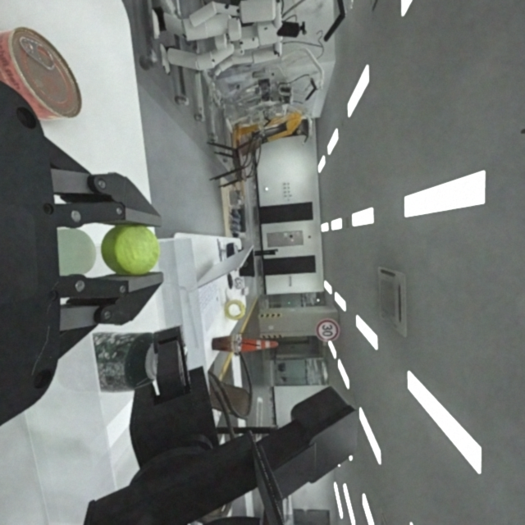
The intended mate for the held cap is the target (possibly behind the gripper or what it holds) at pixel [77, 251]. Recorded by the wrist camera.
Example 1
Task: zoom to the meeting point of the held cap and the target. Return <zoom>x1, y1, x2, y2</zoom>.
<zoom>10, 210, 160, 360</zoom>
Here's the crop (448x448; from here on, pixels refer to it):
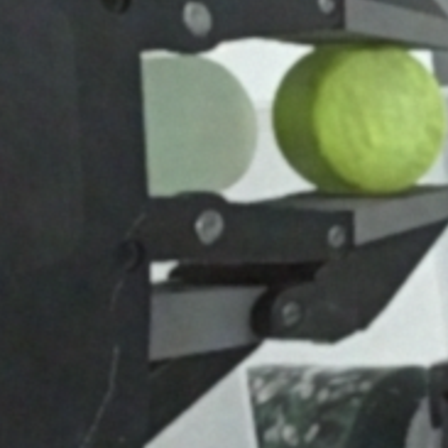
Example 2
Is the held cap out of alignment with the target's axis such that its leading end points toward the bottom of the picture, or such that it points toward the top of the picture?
up
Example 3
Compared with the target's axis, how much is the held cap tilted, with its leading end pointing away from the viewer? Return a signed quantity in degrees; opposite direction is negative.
22
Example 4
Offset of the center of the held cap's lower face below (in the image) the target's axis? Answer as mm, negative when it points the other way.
1.1
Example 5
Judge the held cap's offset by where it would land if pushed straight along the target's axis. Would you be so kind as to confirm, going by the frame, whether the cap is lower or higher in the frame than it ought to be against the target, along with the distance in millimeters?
Lower, 1.1 mm
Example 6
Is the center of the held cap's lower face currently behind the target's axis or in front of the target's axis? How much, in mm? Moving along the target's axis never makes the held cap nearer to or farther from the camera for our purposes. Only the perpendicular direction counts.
behind, 15.5 mm
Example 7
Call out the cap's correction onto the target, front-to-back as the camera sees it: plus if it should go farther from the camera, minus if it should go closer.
-15.5 mm
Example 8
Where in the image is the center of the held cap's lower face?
x=350, y=119
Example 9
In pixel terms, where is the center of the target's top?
x=202, y=125
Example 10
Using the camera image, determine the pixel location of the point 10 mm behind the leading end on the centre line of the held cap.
x=382, y=118
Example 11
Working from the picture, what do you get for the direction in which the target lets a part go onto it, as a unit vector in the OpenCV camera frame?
[-0.99, 0.07, 0.09]
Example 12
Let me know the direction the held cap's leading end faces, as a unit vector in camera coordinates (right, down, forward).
[-0.89, -0.01, 0.45]
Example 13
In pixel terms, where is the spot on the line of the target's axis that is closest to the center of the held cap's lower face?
x=294, y=117
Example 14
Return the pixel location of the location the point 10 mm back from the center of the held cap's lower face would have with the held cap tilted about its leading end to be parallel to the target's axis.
x=397, y=115
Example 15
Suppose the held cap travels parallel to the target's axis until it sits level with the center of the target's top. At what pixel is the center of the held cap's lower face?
x=267, y=125
